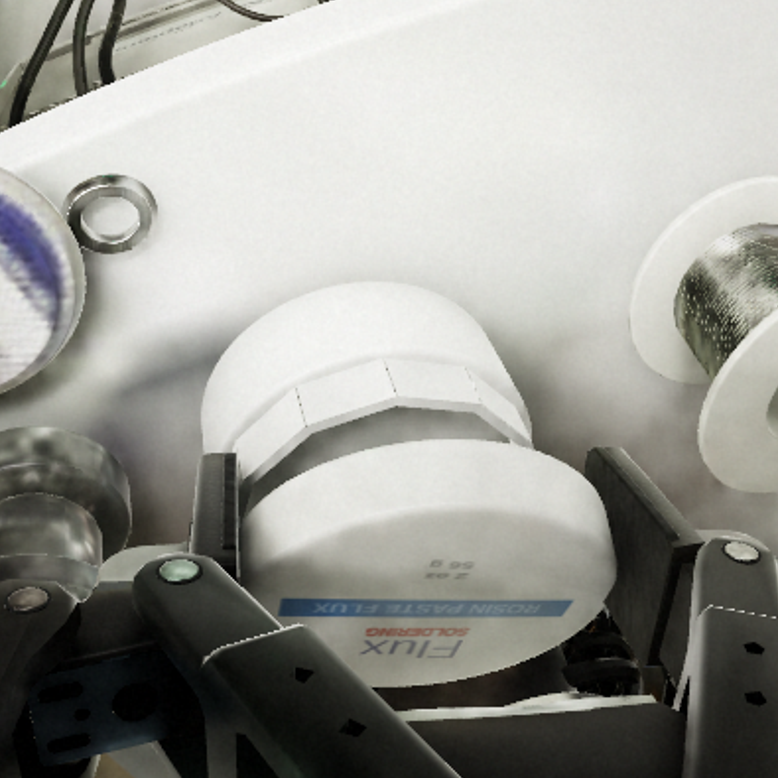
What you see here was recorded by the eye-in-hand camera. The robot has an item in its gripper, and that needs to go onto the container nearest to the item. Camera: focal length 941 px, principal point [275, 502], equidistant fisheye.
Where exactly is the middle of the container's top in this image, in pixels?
[387, 518]
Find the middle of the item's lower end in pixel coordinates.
[419, 548]
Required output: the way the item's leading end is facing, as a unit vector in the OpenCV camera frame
[-0.04, -0.84, 0.55]
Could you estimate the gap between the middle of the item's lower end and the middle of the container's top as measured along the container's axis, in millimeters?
10
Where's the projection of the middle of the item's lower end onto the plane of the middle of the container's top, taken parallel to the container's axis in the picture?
[405, 507]
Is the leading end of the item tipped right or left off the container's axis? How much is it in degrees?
9° right
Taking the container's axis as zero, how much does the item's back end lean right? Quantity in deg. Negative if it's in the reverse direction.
-9
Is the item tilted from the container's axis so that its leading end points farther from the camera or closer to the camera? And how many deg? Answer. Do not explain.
7° closer
